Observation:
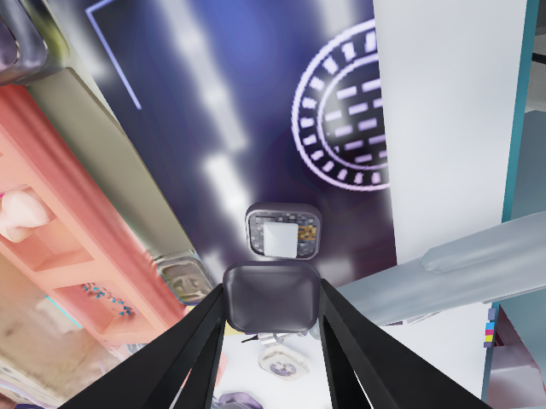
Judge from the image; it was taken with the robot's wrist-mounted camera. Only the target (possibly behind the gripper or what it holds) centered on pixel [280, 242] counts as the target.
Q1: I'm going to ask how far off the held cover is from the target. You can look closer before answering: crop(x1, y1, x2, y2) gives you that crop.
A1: crop(220, 200, 390, 370)
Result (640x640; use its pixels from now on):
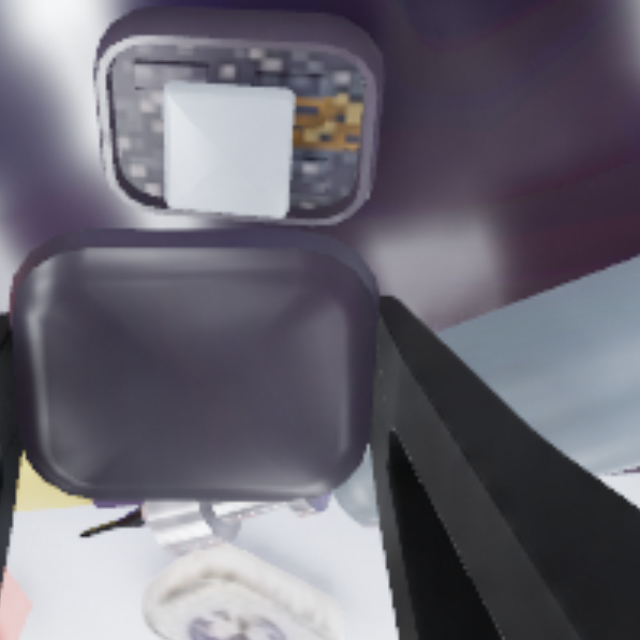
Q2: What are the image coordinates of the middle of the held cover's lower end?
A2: (194, 362)
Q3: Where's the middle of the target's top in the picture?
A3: (226, 158)
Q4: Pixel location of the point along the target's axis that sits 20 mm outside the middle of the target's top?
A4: (211, 250)
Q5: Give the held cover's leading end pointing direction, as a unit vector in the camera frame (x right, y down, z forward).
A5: [0.01, -0.27, 0.96]
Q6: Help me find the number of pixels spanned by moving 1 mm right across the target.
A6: 6.4
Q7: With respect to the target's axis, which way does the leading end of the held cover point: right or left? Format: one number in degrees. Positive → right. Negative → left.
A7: -5.1
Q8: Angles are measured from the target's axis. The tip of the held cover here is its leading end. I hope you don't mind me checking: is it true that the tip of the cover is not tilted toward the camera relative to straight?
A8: Yes
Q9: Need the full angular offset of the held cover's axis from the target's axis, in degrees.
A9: 15.8 degrees
